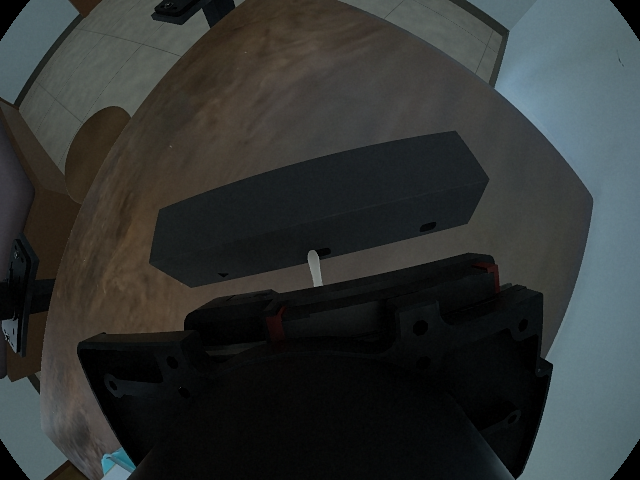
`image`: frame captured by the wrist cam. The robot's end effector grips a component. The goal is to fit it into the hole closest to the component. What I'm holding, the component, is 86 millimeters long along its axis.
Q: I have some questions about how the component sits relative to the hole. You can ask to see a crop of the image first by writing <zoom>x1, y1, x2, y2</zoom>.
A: <zoom>250, 180, 350, 280</zoom>
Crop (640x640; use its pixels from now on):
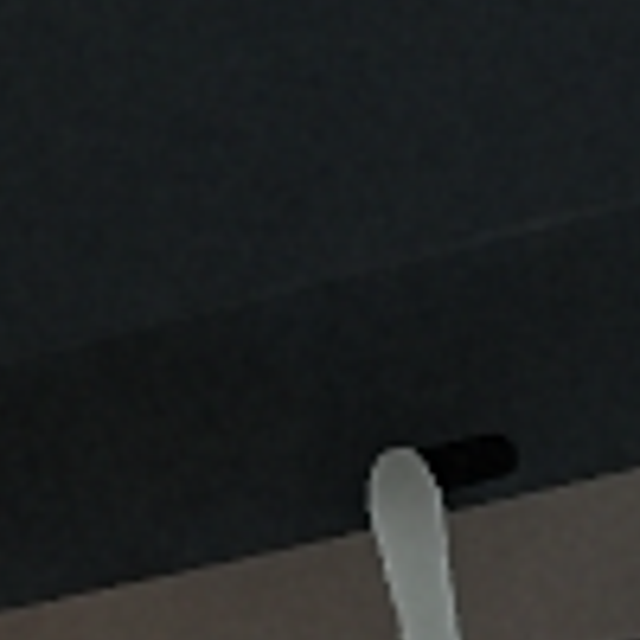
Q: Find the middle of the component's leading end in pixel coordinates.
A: [396, 454]
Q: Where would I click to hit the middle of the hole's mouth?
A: [460, 464]
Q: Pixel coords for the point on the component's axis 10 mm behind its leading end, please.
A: [415, 558]
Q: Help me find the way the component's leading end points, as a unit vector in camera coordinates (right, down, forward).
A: [-0.18, -0.89, 0.41]
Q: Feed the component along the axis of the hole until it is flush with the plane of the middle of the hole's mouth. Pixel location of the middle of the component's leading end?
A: [391, 422]
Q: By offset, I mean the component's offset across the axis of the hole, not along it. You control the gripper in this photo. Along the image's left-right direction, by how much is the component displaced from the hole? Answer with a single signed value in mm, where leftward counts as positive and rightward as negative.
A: +5.7 mm
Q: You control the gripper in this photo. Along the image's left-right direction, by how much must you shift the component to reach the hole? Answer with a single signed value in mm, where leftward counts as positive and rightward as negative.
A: -5.7 mm
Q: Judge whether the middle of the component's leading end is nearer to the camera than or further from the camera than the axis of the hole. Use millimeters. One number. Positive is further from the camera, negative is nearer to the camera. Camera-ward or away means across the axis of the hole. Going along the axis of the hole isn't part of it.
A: -10.7
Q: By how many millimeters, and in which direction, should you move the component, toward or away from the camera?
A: 10.7 mm away from the camera
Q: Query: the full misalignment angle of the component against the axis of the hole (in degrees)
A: 5 degrees
